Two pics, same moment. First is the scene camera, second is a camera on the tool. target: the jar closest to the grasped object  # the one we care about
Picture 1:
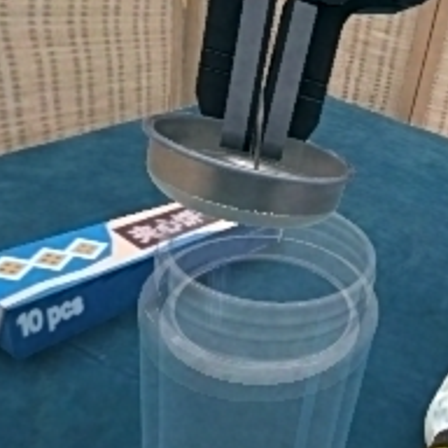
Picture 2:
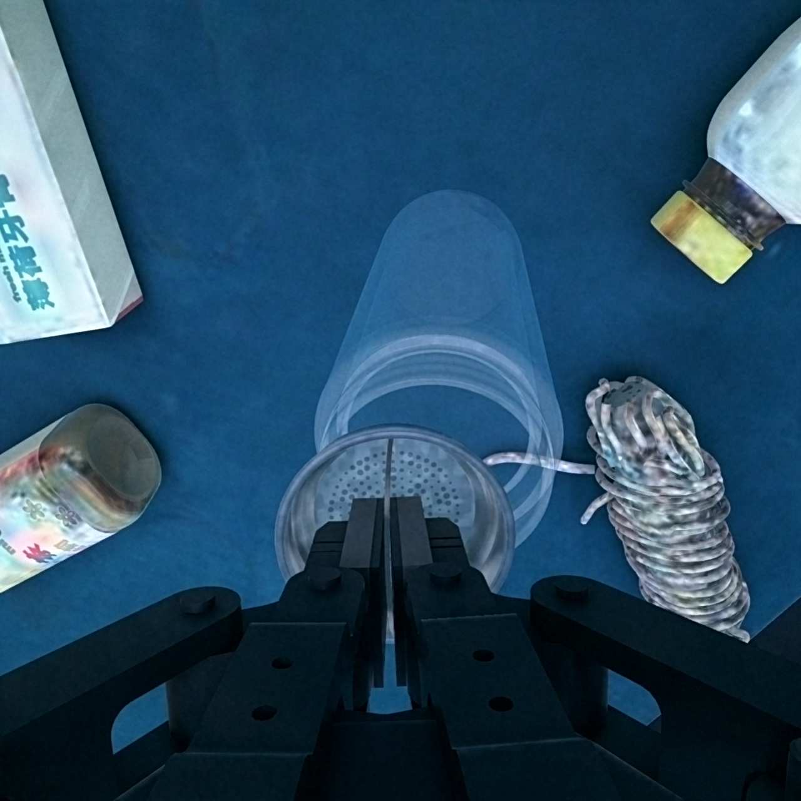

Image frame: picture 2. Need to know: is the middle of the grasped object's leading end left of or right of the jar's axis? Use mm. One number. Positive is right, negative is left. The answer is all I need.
-8.6
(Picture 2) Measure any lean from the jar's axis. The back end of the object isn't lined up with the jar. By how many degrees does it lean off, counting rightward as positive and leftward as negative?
+5°
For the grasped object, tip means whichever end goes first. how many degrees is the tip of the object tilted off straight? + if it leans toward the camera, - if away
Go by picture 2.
-10°
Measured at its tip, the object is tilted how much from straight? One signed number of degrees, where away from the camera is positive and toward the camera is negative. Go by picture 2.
+10°
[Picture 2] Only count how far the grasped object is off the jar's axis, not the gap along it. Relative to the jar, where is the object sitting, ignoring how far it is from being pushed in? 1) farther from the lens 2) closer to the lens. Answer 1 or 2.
1
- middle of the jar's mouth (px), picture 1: (275, 241)
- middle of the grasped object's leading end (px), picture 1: (246, 199)
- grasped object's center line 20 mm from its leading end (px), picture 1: (261, 126)
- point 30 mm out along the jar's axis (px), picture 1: (287, 143)
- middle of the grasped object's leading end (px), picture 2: (394, 510)
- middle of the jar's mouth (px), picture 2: (434, 482)
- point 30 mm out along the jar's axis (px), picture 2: (428, 560)
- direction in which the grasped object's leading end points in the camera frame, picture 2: [-0.02, -0.31, 0.95]
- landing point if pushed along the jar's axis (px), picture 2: (399, 481)
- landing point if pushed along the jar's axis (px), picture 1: (242, 238)
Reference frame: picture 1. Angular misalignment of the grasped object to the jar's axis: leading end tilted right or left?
left
